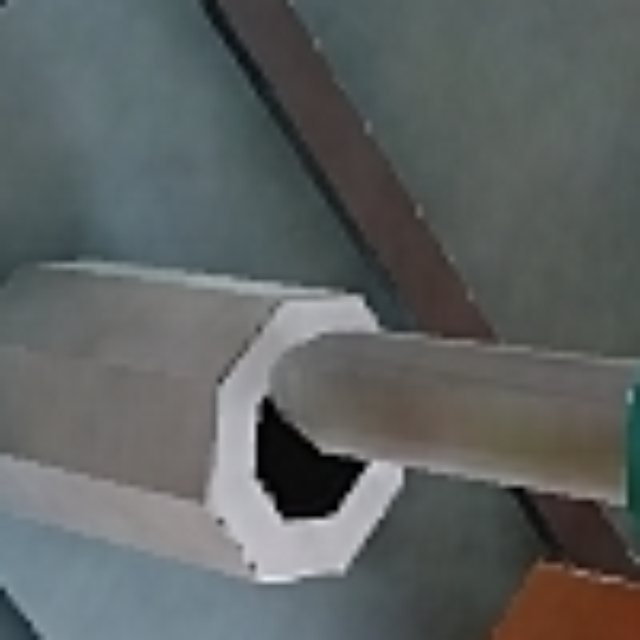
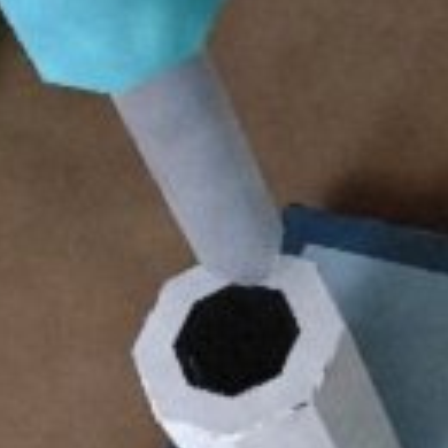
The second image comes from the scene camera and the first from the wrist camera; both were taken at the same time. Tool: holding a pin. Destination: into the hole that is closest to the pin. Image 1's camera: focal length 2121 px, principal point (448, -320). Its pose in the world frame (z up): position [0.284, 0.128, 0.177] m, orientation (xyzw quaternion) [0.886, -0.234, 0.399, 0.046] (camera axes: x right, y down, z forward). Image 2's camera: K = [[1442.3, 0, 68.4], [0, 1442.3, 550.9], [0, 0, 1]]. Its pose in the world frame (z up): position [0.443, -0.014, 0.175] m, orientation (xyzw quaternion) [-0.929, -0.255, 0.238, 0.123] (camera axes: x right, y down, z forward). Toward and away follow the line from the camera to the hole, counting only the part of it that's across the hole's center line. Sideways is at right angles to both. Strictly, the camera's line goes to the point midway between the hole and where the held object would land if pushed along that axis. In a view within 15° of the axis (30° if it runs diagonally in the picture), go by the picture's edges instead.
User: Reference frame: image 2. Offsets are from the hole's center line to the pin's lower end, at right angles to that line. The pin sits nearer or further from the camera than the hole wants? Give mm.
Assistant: Further, 5.2 mm.

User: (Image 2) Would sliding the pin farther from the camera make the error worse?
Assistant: Yes

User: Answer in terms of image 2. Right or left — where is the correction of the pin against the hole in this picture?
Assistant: Left

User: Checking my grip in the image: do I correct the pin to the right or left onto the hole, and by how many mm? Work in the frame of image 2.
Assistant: Left, 5.2 mm

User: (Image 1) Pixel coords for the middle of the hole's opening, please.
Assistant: (315, 435)

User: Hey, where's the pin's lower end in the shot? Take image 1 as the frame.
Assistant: (291, 381)

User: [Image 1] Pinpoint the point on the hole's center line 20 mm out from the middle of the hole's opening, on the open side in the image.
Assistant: (495, 471)

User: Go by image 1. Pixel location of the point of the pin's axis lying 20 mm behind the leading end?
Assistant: (476, 409)

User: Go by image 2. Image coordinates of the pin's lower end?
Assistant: (252, 266)

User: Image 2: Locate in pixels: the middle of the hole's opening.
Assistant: (235, 338)

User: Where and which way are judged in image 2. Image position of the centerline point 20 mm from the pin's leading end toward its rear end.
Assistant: (198, 154)

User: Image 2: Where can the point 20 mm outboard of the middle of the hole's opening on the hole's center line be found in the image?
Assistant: (176, 237)

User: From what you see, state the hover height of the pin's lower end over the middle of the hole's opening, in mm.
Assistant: 2.7

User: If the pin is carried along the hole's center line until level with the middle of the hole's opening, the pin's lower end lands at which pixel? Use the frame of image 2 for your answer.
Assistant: (258, 278)

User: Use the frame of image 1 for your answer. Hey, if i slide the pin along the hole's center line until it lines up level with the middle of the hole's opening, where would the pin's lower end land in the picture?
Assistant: (269, 378)
